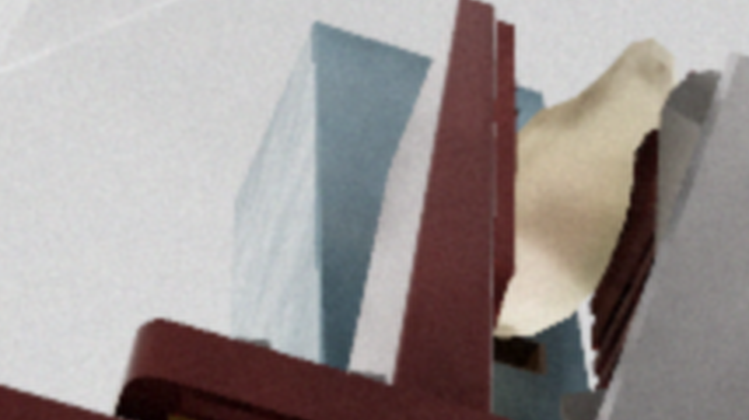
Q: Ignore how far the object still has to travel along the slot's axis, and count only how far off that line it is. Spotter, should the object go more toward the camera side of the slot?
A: Yes
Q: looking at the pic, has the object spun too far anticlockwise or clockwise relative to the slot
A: clockwise
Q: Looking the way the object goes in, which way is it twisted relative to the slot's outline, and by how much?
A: Clockwise, 5.2°
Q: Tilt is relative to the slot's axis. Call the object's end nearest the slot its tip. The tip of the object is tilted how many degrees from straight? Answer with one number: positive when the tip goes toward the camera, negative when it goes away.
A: +8.2°
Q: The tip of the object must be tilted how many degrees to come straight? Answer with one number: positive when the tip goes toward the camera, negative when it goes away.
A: -8.2°
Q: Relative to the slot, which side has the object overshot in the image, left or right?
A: Right
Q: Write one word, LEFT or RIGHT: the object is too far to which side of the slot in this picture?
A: RIGHT
